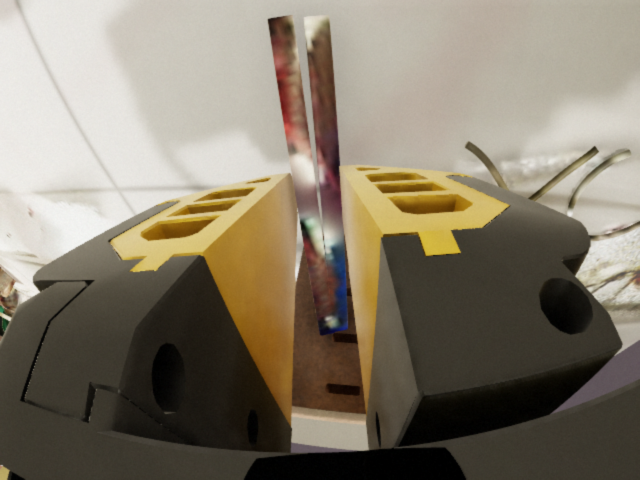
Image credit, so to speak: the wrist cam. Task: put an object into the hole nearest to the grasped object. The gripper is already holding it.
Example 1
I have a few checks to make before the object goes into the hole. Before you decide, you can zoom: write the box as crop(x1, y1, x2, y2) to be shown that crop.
crop(280, 240, 410, 370)
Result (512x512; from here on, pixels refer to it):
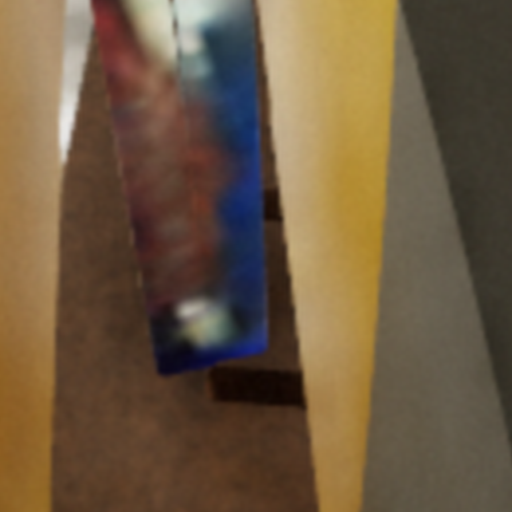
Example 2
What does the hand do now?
Tilt the object's rear end 19 deg toward the camera, pivoting on its leading end. Twist it 19 deg clockwise, as seen from its rear end. Shift the object 5.6 mm right and 2.2 mm toward the camera. Then slide it straight in.
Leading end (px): (211,356)
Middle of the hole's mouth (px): (271,387)
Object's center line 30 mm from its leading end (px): (184,117)
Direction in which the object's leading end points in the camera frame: [0.10, 0.83, 0.55]
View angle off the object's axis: 41 deg
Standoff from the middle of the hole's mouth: 4.7 mm
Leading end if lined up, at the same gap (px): (270,371)
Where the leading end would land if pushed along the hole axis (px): (214,373)
